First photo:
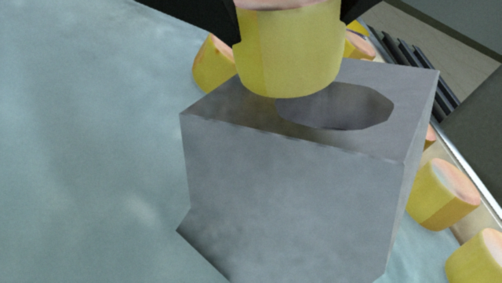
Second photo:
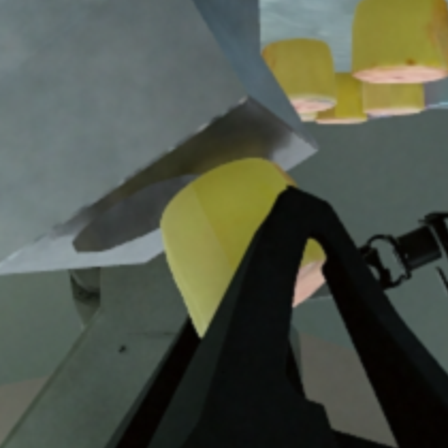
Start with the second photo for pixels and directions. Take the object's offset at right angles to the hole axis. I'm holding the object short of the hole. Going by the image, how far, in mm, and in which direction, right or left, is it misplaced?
20.0 mm, right
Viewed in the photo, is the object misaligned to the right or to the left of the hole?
Right
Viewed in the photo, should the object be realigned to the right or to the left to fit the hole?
Left
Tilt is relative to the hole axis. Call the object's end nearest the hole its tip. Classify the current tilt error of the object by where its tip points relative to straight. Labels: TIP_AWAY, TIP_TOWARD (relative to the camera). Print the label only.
TIP_AWAY
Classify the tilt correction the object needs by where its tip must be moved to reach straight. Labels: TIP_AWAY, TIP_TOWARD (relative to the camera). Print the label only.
TIP_TOWARD
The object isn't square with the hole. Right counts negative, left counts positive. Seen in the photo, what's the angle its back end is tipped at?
2°
